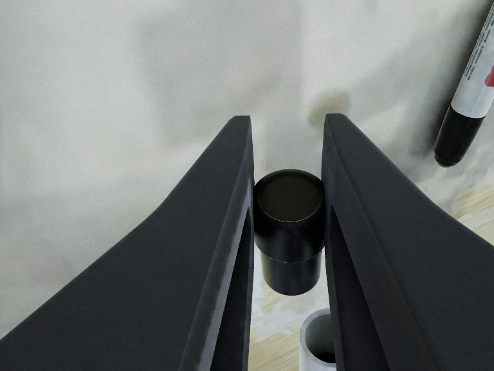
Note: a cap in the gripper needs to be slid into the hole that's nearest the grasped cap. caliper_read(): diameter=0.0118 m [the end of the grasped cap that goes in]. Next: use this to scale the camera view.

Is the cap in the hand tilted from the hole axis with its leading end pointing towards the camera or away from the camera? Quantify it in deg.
Away, 4.4°
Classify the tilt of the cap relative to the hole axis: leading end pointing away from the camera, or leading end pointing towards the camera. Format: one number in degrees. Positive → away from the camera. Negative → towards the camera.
4.4
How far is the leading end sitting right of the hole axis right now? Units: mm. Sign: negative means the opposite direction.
-9
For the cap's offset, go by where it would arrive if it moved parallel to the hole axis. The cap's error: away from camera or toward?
Away from the camera.
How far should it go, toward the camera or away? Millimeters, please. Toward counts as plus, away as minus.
+4 mm
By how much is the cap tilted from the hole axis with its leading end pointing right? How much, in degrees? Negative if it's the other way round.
0.2
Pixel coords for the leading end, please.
[291, 270]
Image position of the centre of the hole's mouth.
[332, 336]
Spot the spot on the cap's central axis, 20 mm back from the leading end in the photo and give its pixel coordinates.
[289, 210]
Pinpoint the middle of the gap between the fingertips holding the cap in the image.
[287, 143]
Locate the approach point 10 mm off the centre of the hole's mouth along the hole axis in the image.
[335, 312]
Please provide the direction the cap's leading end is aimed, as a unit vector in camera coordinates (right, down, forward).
[0.08, 0.65, 0.76]
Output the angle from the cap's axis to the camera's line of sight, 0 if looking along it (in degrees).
30.7°
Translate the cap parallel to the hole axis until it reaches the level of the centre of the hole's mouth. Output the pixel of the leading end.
[291, 314]
